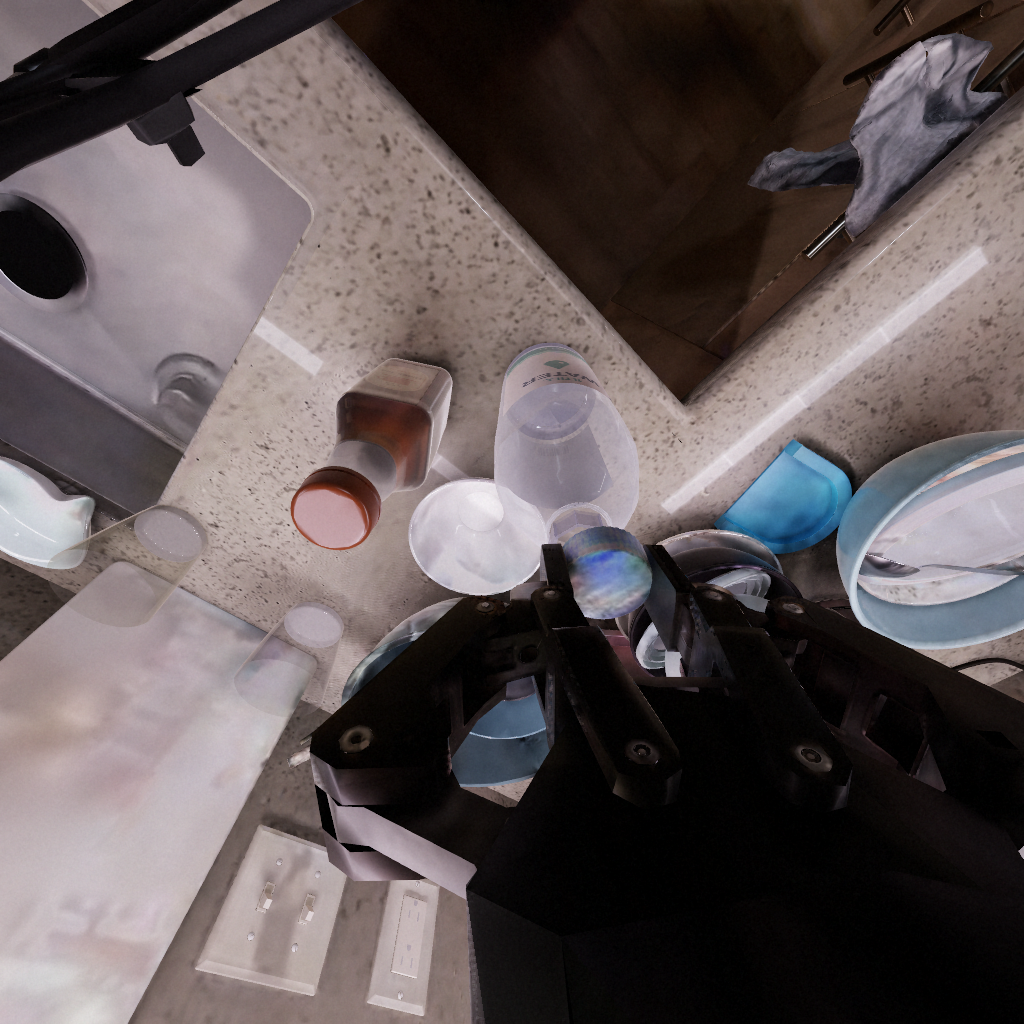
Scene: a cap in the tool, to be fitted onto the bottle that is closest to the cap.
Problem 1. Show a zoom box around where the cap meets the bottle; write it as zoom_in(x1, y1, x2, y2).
zoom_in(520, 460, 690, 630)
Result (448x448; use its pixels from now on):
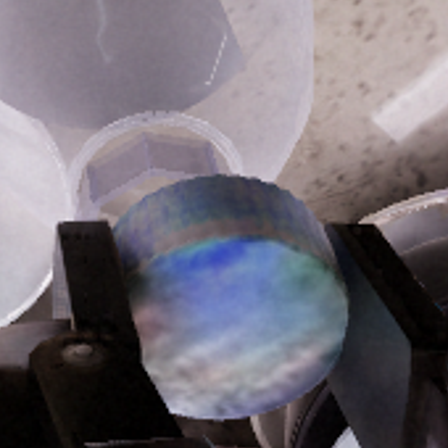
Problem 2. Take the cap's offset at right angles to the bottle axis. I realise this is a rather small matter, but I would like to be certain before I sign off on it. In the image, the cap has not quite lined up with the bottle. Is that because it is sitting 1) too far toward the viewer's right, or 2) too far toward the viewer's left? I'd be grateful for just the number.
1
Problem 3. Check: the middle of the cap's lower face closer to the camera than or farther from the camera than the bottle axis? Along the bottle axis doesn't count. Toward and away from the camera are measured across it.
Closer
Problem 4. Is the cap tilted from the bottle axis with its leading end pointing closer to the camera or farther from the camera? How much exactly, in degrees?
1.0° closer
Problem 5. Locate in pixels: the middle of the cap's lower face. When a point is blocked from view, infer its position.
[211, 268]
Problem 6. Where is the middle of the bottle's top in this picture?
[166, 241]
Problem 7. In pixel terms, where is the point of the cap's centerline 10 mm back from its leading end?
[223, 314]
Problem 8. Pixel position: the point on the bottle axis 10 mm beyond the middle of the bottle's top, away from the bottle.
[174, 281]
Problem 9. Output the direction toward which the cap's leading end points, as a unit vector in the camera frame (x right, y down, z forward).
[0.01, -0.52, 0.85]
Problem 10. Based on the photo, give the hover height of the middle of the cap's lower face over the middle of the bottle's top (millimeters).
14
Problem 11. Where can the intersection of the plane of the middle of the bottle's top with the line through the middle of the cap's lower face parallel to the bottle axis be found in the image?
[196, 213]
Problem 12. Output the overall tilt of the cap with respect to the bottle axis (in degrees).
1.1
